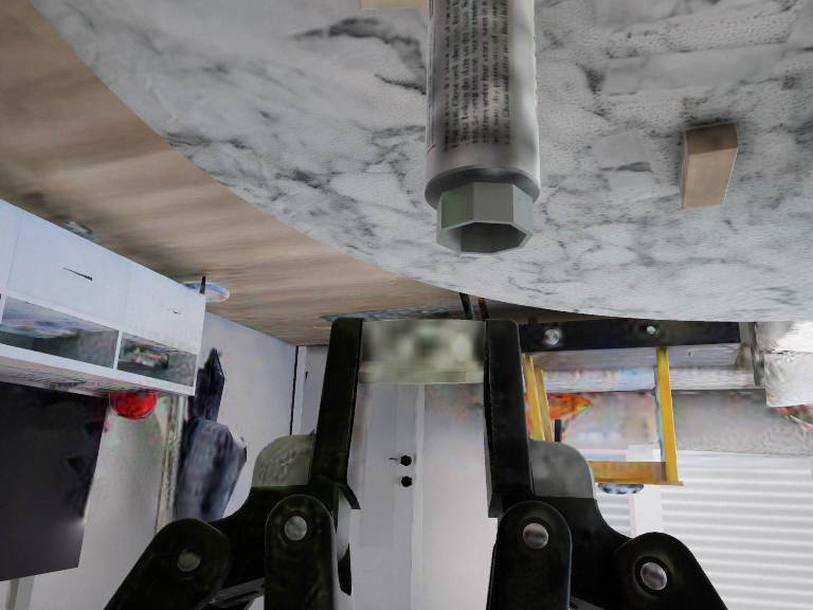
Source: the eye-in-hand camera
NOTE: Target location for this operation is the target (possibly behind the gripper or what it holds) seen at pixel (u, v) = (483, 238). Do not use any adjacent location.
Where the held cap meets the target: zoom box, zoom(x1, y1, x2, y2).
zoom(250, 90, 640, 480)
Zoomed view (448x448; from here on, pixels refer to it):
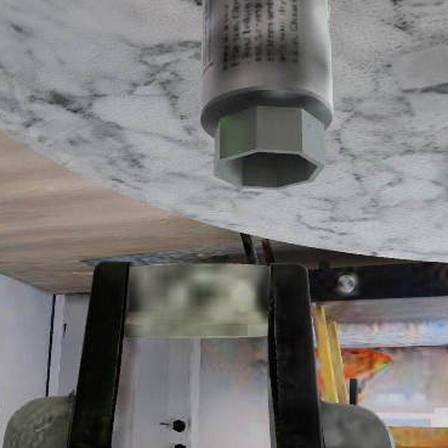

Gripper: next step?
Swing the held cap's back end 10° closer to the camera, pivoting on its leading end. Move the held cap 14.0 mm right and 7.3 mm farther from the camera. Then slide it straight on.
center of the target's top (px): (268, 171)
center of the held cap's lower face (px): (198, 267)
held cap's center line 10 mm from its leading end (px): (198, 319)
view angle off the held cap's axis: 87°
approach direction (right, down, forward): [0.03, -0.96, 0.27]
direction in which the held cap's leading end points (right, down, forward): [0.00, -1.00, 0.09]
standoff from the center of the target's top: 23.0 mm
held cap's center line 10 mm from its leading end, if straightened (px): (197, 318)
